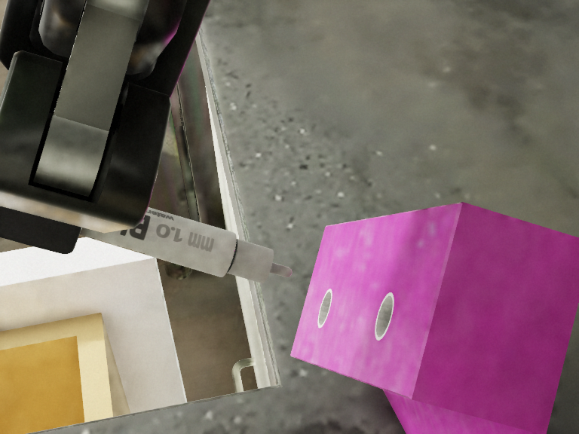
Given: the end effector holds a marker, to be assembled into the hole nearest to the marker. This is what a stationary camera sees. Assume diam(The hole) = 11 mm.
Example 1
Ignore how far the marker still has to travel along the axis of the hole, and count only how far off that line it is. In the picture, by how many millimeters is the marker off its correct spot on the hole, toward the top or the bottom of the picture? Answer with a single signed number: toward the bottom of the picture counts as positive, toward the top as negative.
-4.1 mm

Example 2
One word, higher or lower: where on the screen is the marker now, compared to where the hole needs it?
higher

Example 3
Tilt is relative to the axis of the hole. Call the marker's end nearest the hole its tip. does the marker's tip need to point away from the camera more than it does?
no

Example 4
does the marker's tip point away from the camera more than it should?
yes

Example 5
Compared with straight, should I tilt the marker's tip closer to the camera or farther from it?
Closer to the camera.

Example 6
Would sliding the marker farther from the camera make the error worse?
Yes
